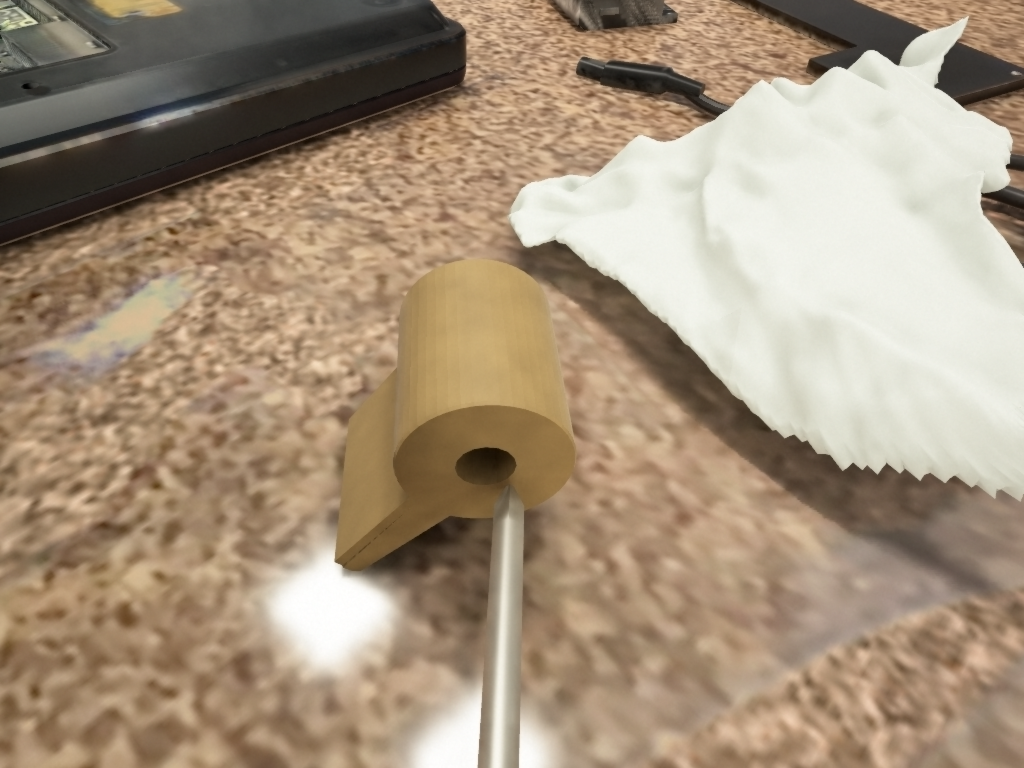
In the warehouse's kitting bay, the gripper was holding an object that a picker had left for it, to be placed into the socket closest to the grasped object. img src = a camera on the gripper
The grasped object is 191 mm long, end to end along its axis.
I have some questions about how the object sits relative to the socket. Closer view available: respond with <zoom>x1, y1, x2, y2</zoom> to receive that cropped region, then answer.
<zoom>340, 430, 620, 710</zoom>
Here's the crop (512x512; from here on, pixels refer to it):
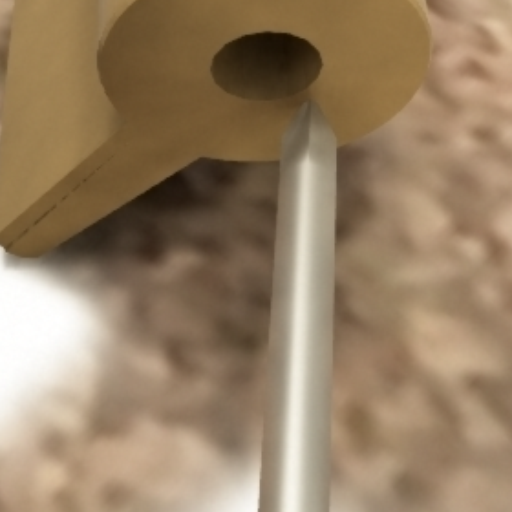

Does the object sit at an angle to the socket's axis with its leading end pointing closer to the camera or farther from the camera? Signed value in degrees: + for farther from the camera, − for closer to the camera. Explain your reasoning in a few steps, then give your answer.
If it were straight, the object would be seen about 54° from end-on
It's seen about 45° from end-on
Its tail end leans 54 - 45 = 9° closer to the camera, so its leading end points farther from the camera
Final answer: 9

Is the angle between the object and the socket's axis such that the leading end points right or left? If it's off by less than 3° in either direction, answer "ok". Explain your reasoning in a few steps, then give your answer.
Leading end at (310, 102)
30 mm back along its center line: (300, 383)
If it were straight, that would be at (341, 412)
The difference has a component of 38.3 px left
At about 12.93 px/mm, that's 38.3 / 12.93 = 3.0 mm
Its tail end leans asin(3.0 / 30) = 6° that way, so its leading end points right
Final answer: right

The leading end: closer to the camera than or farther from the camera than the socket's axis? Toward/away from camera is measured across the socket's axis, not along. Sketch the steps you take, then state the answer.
Leading end at (310, 102), socket at (266, 67)
Gap along the axis ≈ 1.5 mm
Pushed straight in, it lands at (309, 90)
Its miss has a component of 27.0 px farther from the camera
Scale that way ≈ 6.52 px/mm
Offset = 27.0 / 6.52 = 4.1 mm
Final answer: farther
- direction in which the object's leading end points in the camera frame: [0.02, -0.60, 0.80]
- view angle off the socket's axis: 52°
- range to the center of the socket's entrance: 12.3 cm
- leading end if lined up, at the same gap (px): (267, 79)
